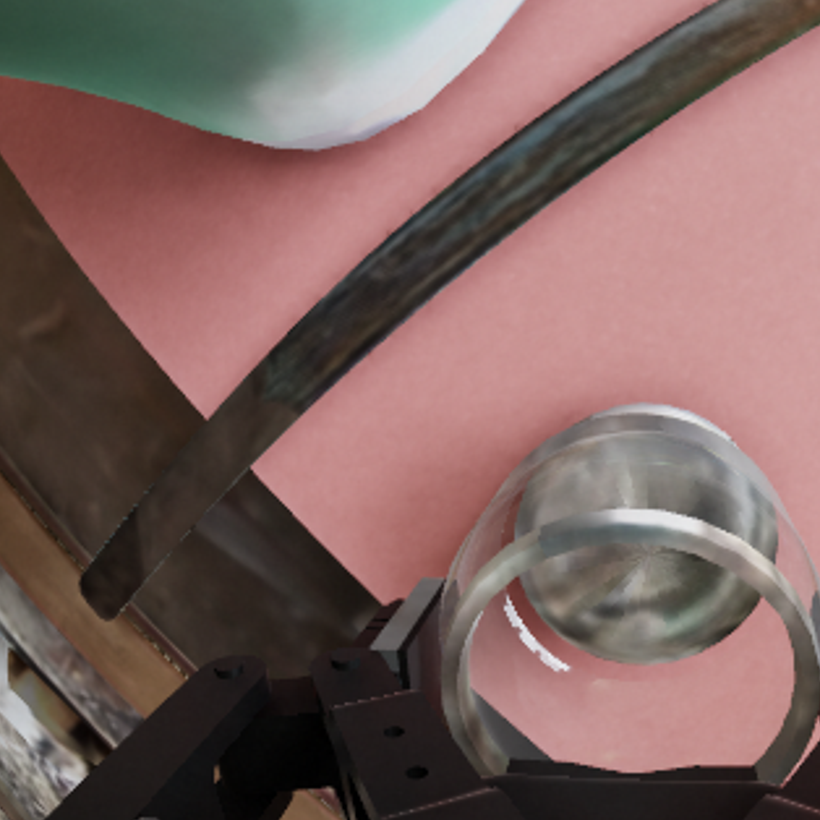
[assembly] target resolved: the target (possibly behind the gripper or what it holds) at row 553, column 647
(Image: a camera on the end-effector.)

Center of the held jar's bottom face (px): (637, 563)
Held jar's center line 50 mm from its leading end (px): (631, 667)
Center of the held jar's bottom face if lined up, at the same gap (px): (649, 562)
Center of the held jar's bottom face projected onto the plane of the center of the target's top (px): (636, 554)

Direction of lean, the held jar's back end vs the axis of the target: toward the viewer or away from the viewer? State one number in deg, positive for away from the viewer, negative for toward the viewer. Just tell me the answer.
1

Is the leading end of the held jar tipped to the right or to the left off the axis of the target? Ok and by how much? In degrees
Right, 4°

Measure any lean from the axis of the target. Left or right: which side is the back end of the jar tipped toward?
Left
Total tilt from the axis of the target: 4°
